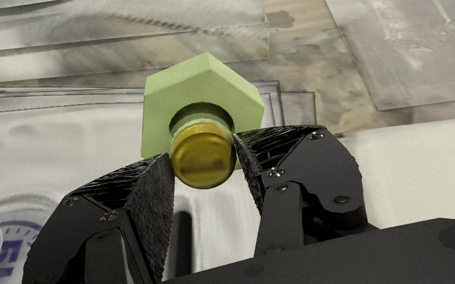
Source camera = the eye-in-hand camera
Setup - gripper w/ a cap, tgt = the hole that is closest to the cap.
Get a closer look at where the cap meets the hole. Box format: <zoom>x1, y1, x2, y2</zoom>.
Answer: <zoom>110, 70, 250, 210</zoom>
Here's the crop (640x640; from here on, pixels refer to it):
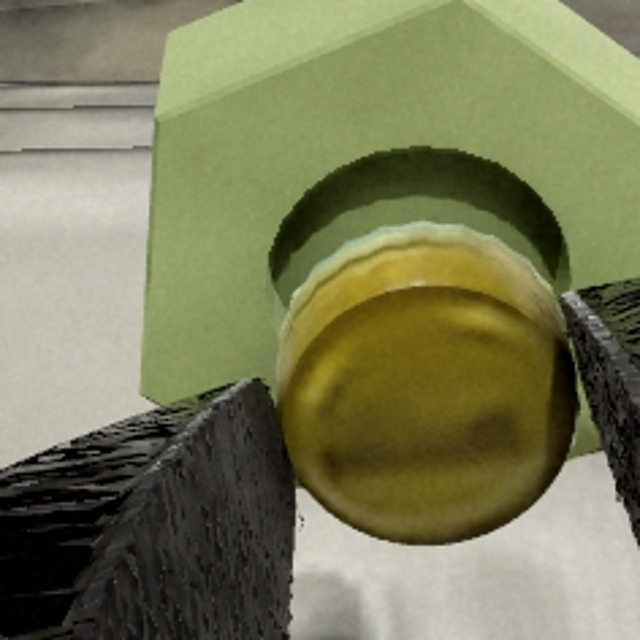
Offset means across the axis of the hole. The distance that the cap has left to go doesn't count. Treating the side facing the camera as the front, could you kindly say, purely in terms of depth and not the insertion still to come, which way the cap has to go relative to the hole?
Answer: Toward the back
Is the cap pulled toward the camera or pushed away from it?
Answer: pulled
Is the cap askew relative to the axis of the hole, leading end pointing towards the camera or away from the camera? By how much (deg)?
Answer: away, 6.2 degrees
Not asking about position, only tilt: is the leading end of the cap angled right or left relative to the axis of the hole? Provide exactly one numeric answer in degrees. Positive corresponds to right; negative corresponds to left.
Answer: 0.2
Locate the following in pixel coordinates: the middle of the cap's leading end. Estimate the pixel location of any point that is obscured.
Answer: (424,357)
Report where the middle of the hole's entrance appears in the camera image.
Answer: (419,285)
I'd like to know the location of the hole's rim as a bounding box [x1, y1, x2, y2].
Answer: [265, 145, 571, 413]
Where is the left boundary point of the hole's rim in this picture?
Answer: (266,302)
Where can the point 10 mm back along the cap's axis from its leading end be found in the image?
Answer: (428,402)
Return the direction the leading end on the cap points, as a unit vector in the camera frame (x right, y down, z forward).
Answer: [-0.10, -0.41, 0.91]
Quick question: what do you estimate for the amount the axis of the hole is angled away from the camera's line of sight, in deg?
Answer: 29.0 degrees
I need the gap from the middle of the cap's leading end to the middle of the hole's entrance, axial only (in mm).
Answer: 17.3 mm
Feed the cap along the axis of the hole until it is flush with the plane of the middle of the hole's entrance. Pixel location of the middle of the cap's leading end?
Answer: (414,272)
